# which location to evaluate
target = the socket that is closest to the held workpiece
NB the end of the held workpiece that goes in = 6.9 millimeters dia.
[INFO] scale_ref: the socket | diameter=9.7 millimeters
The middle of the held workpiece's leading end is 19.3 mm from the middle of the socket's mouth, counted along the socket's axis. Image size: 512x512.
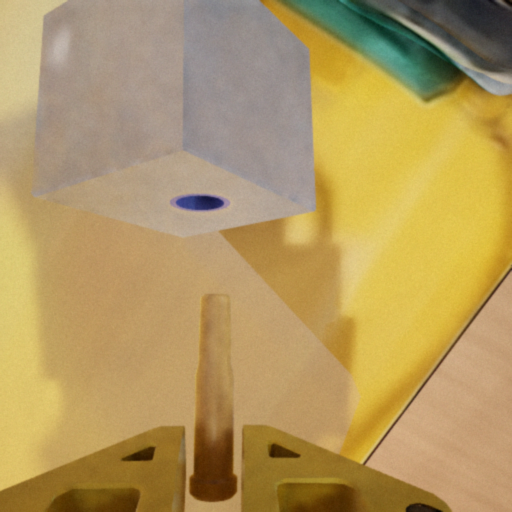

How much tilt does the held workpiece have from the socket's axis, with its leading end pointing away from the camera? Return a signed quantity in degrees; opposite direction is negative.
-5
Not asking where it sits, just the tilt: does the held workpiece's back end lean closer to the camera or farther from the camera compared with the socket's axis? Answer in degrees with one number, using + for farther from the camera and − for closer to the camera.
5
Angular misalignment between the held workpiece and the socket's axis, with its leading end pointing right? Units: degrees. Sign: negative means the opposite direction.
1
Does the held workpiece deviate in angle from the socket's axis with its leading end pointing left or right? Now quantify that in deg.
Right, 1°
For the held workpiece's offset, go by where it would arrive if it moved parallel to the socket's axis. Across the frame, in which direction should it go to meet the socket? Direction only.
left
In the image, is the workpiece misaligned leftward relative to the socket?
No
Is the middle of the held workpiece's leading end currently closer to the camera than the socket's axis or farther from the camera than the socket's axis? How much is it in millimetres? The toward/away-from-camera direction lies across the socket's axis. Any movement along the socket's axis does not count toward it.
Closer, 6 mm
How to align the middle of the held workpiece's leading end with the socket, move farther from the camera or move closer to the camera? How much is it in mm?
Farther, 6 mm
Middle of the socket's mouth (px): (200, 203)
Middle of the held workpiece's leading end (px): (215, 294)
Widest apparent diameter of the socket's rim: 49 px
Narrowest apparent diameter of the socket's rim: 15 px
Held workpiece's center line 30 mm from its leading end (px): (213, 465)
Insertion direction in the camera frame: [-0.02, -0.98, 0.20]
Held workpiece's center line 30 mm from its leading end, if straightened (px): (216, 468)
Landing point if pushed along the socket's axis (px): (215, 193)
